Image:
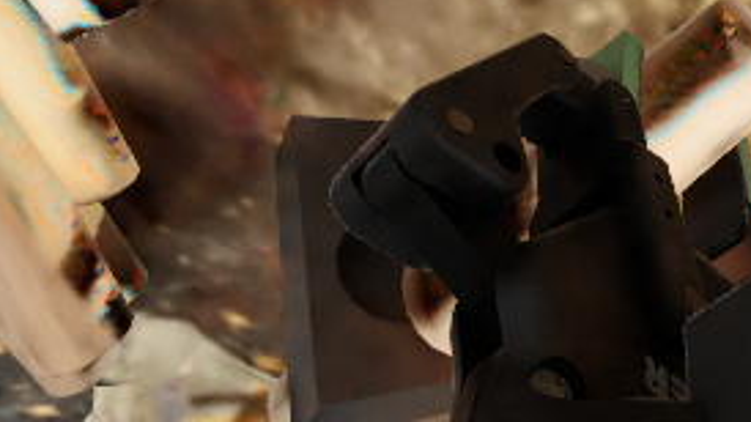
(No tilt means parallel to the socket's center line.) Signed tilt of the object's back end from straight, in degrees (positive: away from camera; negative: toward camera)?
+7°
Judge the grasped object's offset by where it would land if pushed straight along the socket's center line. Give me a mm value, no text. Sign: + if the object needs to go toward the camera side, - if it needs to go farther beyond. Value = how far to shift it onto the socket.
-6.1
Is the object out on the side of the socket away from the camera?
No
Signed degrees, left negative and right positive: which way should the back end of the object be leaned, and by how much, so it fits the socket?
-11°
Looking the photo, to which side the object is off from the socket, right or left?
Right
